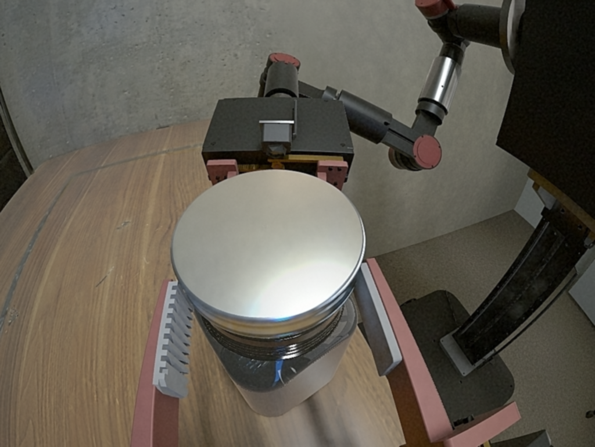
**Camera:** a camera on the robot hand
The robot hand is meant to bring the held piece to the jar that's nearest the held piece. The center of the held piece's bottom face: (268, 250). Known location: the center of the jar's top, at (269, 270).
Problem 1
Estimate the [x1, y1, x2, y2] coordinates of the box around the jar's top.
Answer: [194, 221, 346, 341]
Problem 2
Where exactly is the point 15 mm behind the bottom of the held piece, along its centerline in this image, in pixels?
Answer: (265, 228)
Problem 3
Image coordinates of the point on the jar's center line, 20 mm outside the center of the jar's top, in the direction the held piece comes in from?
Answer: (267, 240)
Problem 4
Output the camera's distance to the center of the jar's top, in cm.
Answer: 12.9 cm
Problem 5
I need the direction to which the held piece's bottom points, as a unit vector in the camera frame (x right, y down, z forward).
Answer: [0.00, 0.69, 0.73]
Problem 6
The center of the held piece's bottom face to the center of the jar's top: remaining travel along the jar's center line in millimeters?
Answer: 14.0 mm
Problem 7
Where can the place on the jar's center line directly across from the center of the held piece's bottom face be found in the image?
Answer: (268, 250)
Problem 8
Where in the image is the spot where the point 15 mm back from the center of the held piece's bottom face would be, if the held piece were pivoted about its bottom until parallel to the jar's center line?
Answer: (267, 225)
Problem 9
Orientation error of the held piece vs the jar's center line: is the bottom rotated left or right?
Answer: Right
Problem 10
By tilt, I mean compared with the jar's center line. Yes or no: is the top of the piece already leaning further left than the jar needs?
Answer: yes
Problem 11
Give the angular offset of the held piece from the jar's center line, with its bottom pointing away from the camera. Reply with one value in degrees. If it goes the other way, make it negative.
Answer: 7
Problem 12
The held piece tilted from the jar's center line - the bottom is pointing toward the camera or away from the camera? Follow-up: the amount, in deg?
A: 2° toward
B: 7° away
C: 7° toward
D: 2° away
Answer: B
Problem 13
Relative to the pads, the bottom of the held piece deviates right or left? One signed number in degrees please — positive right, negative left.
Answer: 0
